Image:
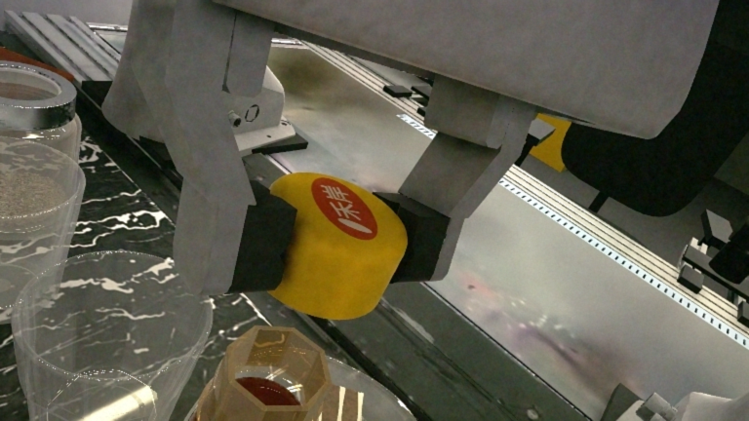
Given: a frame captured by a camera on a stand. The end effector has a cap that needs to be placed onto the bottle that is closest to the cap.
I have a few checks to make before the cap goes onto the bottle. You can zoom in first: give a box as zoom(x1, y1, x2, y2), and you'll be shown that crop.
zoom(110, 81, 450, 421)
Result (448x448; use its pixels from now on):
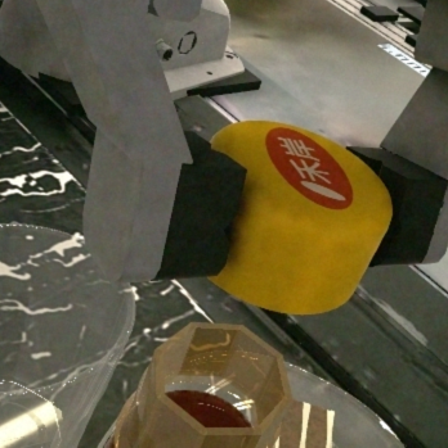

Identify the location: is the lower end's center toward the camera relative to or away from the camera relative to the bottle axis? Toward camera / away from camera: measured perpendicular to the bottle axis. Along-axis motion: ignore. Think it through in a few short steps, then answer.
Lower end at (270, 249), bottle at (224, 374)
Gap along the axis ≈ 24.6 mm
Pushed straight on, it lands at (229, 347)
Its miss has a component of 26.9 px away from the camera
Scale that way ≈ 4.3 px/mm
Offset = 26.9 / 4.3 = 6.3 mm
Final answer: away

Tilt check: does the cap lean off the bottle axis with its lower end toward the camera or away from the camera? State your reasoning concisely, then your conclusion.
If it were straight, the cap would be seen about 52° from end-on
It's seen about 57° from end-on
Its upper end leans 57 - 52 = 5° away from the camera, so its lower end points toward the camera
Final answer: toward

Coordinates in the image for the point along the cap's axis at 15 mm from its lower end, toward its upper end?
(303, 175)

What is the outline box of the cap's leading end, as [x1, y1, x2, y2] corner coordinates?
[178, 194, 356, 316]

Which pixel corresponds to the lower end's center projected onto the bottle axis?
(267, 274)
